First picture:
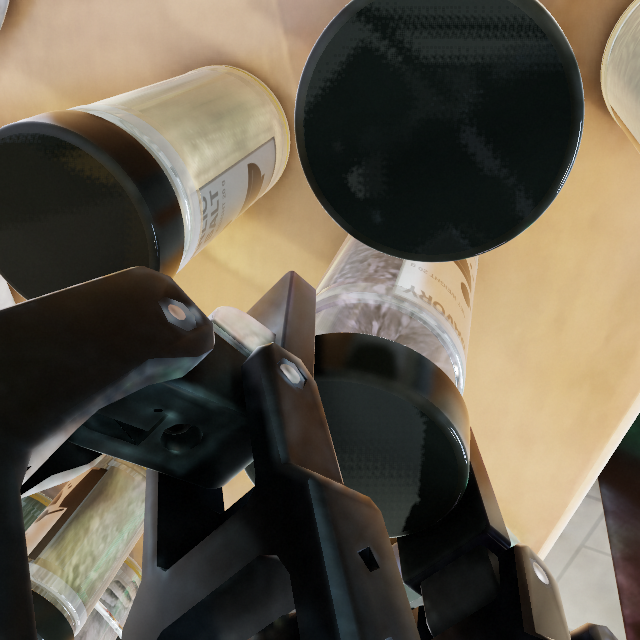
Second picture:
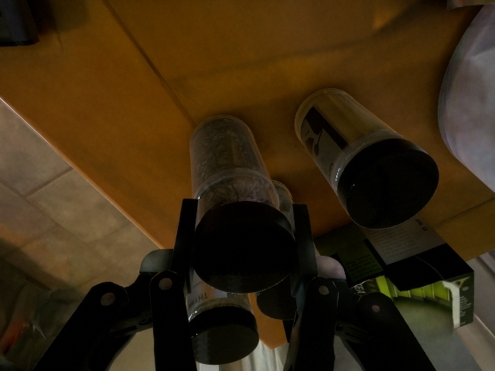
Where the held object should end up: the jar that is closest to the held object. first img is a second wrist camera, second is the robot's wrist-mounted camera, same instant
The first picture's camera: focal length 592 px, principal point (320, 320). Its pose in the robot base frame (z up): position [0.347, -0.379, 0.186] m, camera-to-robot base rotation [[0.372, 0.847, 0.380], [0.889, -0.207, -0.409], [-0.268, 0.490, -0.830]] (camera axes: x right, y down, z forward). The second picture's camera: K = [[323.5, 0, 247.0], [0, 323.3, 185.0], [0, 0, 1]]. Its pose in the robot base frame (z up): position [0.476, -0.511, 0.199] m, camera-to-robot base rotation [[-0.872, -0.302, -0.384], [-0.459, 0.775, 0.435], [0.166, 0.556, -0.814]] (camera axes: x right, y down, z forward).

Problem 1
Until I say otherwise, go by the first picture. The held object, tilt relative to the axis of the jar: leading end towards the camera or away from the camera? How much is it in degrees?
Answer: 3° towards

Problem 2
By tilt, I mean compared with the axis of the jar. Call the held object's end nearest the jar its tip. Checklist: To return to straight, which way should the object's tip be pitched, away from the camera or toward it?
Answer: The tip should be pitched 3° away from the camera.

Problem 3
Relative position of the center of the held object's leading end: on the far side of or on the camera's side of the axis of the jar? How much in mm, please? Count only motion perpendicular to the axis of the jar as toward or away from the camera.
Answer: 2.2 mm to the camera's side

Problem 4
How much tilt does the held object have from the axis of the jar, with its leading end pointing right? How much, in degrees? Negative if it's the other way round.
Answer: -4

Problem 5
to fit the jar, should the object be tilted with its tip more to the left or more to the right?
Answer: right

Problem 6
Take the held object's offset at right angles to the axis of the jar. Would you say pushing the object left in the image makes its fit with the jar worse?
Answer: No

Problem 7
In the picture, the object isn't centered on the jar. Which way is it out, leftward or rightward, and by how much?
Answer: Rightward, 0.8 mm
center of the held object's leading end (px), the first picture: (357, 421)
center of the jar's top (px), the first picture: (368, 378)
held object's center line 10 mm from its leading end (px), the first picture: (349, 457)
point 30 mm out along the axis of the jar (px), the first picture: (336, 467)
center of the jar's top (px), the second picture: (237, 211)
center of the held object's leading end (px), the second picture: (243, 240)
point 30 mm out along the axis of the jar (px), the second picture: (247, 256)
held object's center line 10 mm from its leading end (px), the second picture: (245, 256)
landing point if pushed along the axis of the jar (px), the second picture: (237, 215)
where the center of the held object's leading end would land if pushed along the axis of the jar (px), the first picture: (374, 372)
